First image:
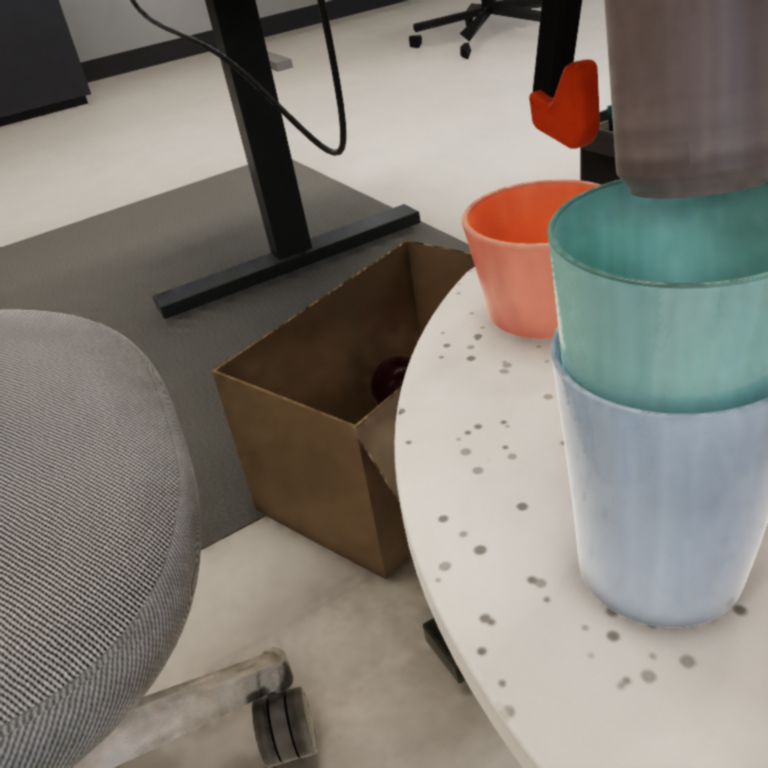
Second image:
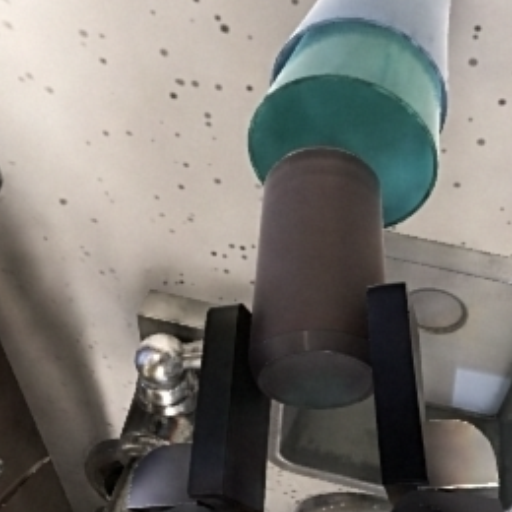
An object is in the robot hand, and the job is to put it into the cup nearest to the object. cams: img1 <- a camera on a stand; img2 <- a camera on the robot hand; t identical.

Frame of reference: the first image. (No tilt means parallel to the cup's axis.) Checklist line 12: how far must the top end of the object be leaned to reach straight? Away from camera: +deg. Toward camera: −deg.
-12°

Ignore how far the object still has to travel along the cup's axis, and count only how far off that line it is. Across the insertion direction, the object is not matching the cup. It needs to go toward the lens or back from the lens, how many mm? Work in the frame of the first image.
Back from the lens, 1.1 mm.

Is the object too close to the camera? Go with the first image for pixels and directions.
Yes.

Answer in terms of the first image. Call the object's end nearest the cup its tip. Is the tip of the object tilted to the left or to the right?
The tip is tilted to the right.

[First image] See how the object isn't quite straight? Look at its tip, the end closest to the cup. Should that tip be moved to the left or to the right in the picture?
Left

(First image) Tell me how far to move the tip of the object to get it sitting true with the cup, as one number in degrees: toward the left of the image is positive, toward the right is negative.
6°

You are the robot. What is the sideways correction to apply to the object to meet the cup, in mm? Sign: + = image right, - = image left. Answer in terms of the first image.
-2.7 mm
